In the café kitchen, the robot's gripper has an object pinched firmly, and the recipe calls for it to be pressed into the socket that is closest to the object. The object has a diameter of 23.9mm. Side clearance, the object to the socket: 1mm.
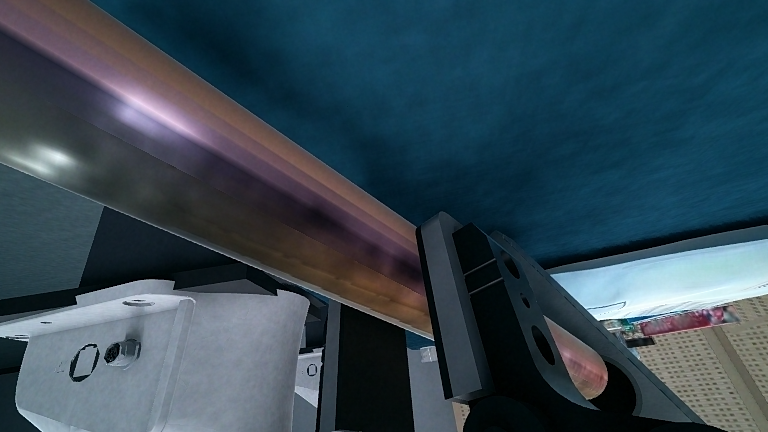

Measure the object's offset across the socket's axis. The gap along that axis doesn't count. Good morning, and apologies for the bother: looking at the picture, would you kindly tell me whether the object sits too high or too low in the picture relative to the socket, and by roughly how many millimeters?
Too high, by 7.7 mm
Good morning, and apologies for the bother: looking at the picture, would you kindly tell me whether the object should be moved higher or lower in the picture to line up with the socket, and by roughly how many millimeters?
Lower, by 7.7 mm
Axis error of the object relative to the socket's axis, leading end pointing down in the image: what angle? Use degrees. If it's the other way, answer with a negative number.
14
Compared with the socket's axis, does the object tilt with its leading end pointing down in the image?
Yes
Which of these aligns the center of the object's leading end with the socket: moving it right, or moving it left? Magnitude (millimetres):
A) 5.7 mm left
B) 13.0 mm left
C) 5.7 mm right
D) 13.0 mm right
C
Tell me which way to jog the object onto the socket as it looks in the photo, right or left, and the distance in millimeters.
Right, 5.7 millimeters
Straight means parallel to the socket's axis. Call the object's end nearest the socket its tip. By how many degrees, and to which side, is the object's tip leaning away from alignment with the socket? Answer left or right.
5 degrees, right
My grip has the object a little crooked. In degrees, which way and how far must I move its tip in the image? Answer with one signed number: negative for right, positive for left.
5°
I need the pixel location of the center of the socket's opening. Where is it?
[600, 389]
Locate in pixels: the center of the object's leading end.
[578, 371]
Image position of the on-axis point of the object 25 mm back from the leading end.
[557, 359]
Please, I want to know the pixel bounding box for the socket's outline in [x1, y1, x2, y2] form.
[568, 358, 635, 422]
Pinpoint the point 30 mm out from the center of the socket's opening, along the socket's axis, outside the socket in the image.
[586, 398]
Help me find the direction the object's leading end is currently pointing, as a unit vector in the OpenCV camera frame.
[0.70, 0.47, 0.54]
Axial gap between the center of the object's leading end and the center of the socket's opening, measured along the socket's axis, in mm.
Hard to tell when looking along the axis: about 0 to 11 mm. A side view would settle it.
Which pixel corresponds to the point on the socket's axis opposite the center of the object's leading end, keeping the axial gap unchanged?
[597, 391]
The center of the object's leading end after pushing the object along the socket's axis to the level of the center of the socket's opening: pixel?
[582, 370]
